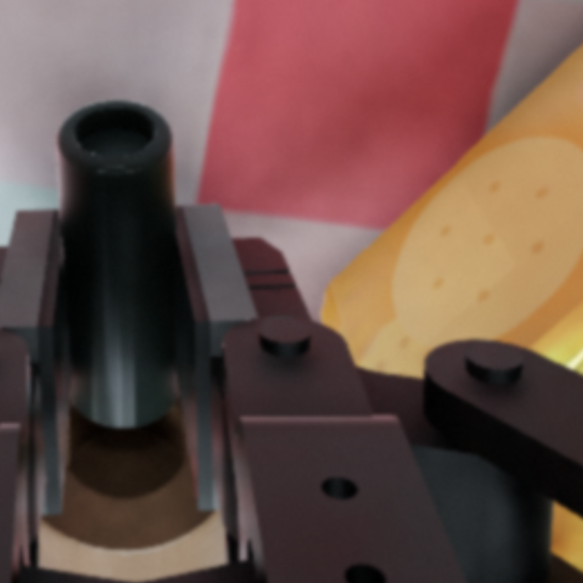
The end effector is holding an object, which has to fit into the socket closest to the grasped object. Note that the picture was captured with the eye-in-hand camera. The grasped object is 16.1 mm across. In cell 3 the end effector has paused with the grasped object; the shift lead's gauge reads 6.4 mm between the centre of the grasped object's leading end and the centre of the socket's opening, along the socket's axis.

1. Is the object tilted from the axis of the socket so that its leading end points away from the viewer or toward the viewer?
toward

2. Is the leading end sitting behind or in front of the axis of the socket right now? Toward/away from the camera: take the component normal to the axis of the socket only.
behind

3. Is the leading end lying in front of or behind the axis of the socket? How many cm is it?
behind, 0.46 cm

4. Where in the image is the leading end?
(123, 381)

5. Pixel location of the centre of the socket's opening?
(124, 438)

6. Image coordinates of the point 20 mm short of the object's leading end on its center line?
(120, 277)

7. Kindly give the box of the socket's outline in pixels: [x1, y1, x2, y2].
[60, 384, 188, 498]

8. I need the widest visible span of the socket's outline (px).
128 px

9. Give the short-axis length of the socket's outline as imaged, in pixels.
113 px

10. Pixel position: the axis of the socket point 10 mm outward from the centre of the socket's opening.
(122, 394)

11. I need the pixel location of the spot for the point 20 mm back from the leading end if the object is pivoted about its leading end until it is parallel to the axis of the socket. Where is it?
(119, 286)

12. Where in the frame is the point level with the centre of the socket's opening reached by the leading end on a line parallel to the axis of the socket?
(125, 409)
